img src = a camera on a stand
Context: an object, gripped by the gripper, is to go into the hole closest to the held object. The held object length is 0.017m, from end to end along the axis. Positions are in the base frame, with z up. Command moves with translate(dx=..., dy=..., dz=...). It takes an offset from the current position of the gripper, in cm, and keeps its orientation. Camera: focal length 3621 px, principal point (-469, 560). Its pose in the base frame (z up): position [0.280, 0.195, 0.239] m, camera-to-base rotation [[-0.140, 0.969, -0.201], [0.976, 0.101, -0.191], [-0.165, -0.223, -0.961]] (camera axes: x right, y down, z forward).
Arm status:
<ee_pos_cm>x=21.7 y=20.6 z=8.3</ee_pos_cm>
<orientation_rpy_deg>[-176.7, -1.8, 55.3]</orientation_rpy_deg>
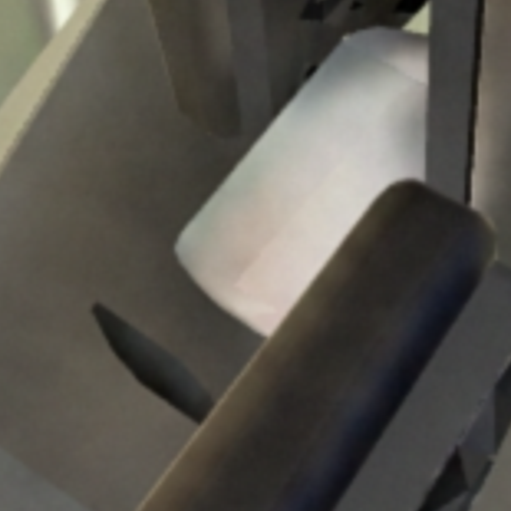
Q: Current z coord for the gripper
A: 8.3 cm
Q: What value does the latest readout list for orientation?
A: [-176.7, -1.8, 55.3]
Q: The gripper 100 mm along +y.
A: translate(dx=0.0, dy=10.0, dz=0.0)
